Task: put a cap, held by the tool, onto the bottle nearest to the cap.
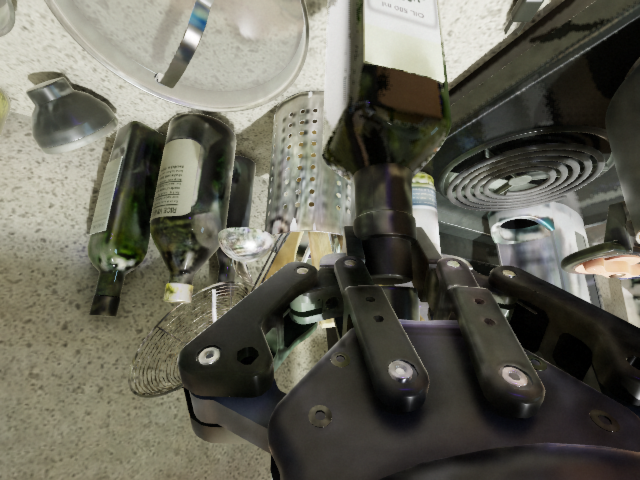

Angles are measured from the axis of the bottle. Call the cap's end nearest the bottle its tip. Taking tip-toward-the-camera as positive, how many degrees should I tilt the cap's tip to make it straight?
-4 degrees

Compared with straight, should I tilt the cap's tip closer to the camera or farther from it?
Farther from the camera.
